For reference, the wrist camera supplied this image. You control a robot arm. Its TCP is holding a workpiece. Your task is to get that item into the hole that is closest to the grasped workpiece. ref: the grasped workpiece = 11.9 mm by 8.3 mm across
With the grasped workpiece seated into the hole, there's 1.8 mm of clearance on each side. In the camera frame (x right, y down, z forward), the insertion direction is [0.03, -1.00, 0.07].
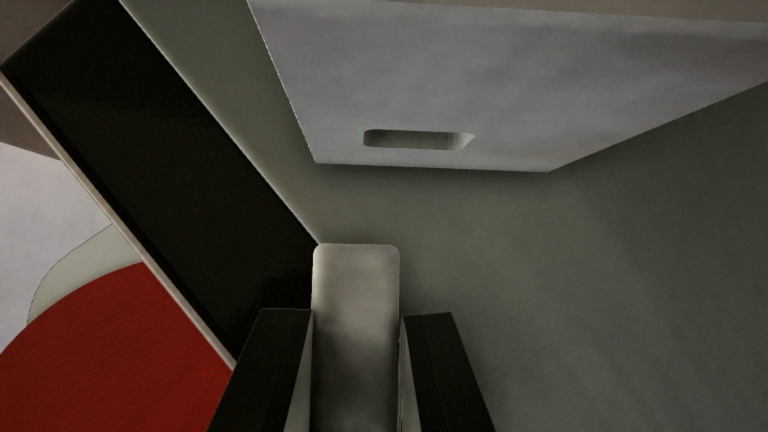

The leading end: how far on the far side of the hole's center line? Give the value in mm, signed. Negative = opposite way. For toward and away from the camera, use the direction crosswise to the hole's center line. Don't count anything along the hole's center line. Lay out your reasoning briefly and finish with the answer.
Leading end at (357, 246), hole at (416, 140)
Gap along the axis ≈ 15.7 mm
Pushed straight in, it lands at (360, 138)
Its miss has a component of 0.7 px nearer to the camera
Scale that way ≈ 1.5 px/mm
Offset = 0.7 / 1.5 = 0.5 mm
Answer: -0.5
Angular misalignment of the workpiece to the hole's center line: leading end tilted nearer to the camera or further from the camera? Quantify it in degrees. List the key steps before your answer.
If it were straight, the workpiece would be seen about 89° from end-on
It's seen about 84° from end-on
Its tail end leans 89 - 84 = 5° nearer to the camera, so its leading end points further from the camera
Answer: Further, 5°
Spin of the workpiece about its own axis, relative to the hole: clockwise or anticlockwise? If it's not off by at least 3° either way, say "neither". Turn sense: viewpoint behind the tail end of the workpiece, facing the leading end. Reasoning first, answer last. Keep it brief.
Across its leading end, its midline runs from (315, 245) to (398, 246)
Matched to the hole, that would run from (315, 245) to (398, 247)
So it's rolled about 1° anticlockwise
Answer: neither
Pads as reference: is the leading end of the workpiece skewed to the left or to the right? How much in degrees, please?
0°
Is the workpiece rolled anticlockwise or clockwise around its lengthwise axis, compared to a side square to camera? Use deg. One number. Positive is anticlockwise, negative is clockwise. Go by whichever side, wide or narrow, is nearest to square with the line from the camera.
0
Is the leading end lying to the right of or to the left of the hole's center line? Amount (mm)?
Left, 8.2 mm
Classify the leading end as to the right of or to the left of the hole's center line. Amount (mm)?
Left, 8.2 mm
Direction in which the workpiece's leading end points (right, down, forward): [0.02, -0.99, 0.16]
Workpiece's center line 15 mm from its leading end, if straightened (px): (353, 351)
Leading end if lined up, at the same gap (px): (413, 247)
